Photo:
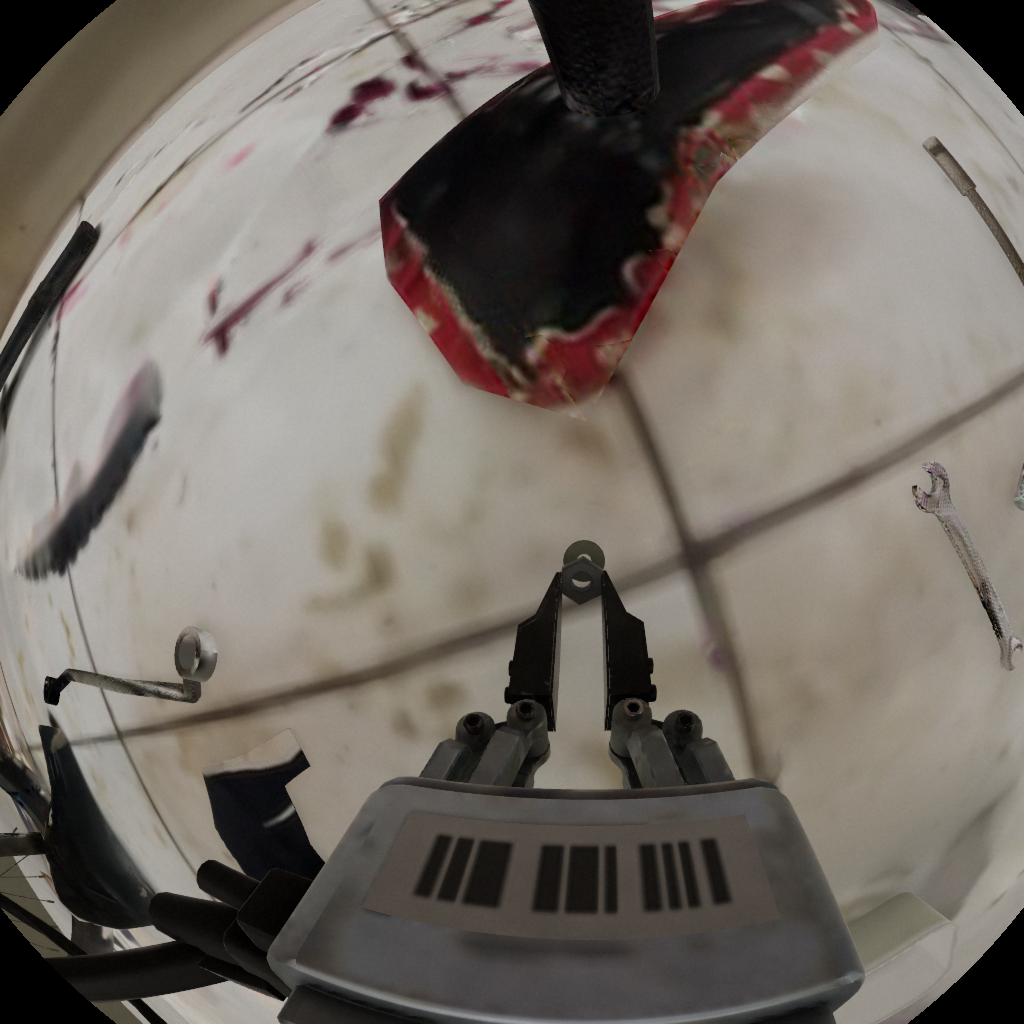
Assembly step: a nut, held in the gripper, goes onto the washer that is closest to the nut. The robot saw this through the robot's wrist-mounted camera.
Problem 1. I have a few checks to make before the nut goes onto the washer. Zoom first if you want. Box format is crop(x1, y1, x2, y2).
crop(520, 520, 650, 650)
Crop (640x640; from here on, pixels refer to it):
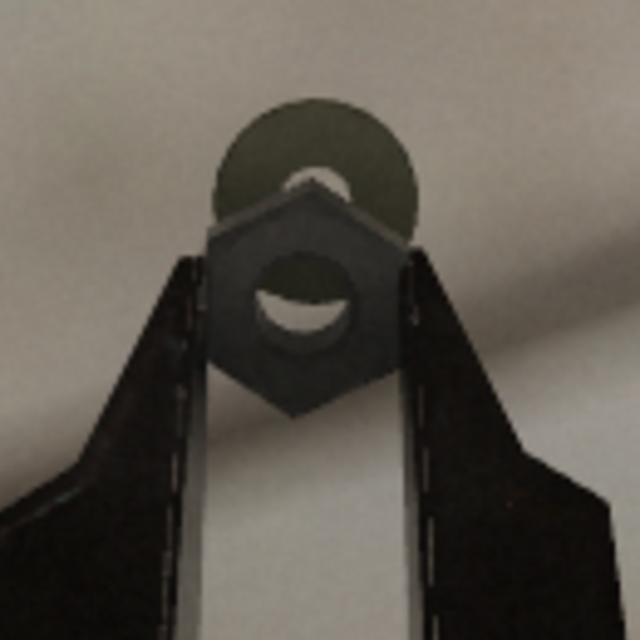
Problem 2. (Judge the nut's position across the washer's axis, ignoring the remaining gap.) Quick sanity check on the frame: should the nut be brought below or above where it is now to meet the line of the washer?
Above
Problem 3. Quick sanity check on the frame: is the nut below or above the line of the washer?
Below
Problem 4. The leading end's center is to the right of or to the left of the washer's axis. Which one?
left
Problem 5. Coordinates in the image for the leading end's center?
(303, 286)
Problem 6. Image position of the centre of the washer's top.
(315, 203)
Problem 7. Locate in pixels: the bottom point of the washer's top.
(314, 306)
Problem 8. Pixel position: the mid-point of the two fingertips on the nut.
(302, 263)
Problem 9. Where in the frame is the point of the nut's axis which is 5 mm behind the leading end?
(303, 299)
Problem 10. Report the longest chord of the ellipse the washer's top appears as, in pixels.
207 px
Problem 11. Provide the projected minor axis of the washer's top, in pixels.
203 px
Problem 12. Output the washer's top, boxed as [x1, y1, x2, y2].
[212, 99, 418, 305]
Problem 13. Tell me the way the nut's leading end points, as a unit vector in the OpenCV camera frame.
[0.16, -0.06, 0.99]
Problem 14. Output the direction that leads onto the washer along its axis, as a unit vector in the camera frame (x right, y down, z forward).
[0.19, 0.01, 0.98]
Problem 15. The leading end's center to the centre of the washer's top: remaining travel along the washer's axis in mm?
Unclear when looking along the axis: about 0 to 9 mm. A look from the side would help.
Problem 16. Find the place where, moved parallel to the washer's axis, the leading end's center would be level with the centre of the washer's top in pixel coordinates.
(303, 283)
